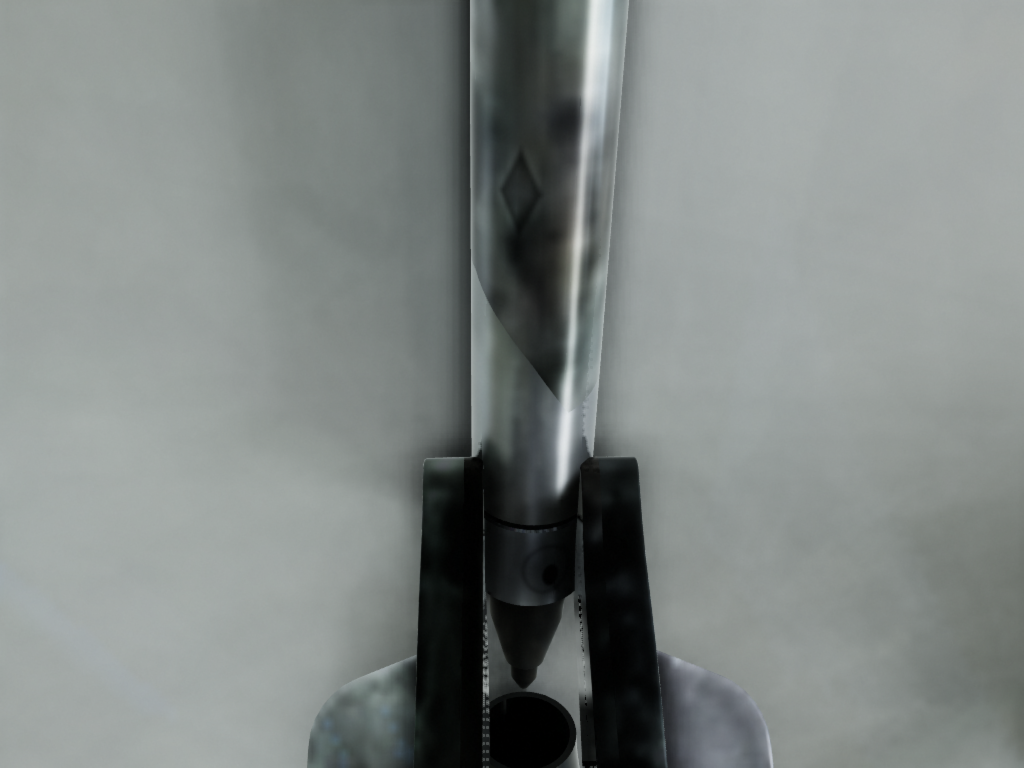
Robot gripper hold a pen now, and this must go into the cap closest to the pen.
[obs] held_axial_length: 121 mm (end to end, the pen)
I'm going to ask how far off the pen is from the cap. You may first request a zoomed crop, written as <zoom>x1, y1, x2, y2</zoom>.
<zoom>300, 448, 620, 768</zoom>
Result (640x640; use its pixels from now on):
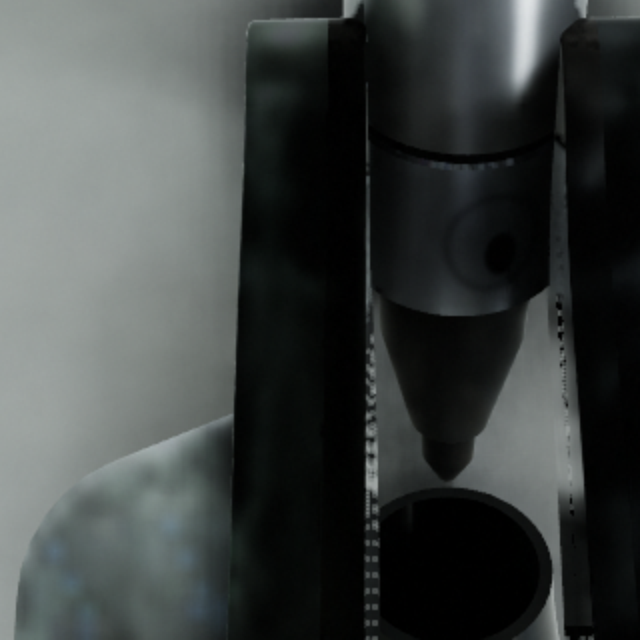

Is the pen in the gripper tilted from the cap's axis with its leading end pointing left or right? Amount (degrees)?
1.0° left

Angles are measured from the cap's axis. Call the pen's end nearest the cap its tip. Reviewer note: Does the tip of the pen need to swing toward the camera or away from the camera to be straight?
The tip needs to swing 1.8° toward the camera.

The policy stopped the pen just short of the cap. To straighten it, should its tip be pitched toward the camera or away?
Its tip should be pitched toward the camera.

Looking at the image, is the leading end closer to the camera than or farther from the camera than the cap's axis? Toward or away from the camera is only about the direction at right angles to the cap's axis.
farther

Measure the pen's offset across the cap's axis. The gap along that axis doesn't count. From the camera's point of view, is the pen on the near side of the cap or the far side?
The far side.
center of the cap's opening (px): [449, 567]
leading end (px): [447, 475]
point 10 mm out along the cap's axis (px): [450, 472]
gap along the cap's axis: 7.0 mm
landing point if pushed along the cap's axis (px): [446, 540]
